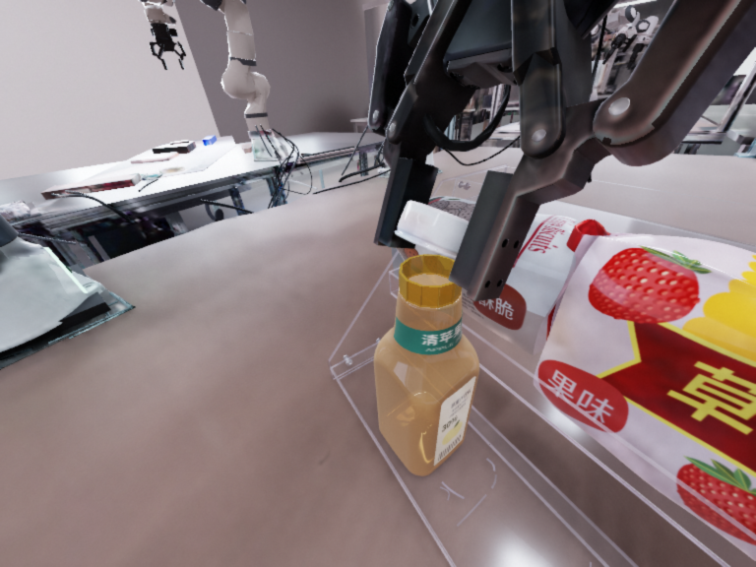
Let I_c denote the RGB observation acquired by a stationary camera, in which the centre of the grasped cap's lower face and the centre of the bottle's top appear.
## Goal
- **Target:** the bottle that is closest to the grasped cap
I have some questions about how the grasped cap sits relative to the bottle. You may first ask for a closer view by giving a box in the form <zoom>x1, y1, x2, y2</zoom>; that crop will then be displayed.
<zoom>360, 190, 490, 320</zoom>
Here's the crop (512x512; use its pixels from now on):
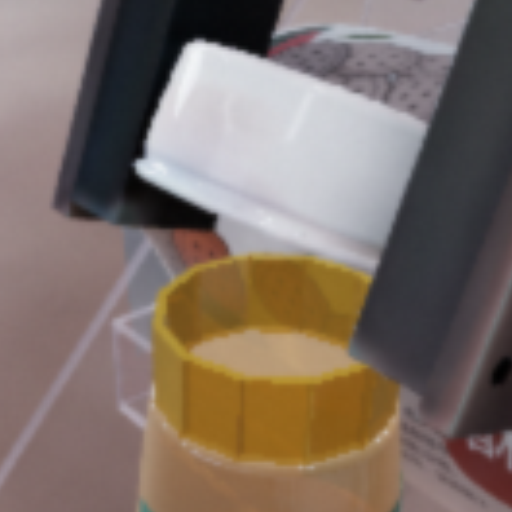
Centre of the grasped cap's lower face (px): (277, 226)
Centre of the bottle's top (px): (277, 312)
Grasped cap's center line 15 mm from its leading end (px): (327, 112)
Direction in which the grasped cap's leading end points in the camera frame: [-0.36, 0.90, 0.26]
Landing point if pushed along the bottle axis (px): (272, 310)
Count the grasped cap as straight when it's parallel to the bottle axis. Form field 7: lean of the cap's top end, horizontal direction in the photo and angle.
Right, 20°
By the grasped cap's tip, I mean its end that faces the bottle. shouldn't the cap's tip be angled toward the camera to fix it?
no
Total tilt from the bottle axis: 30°
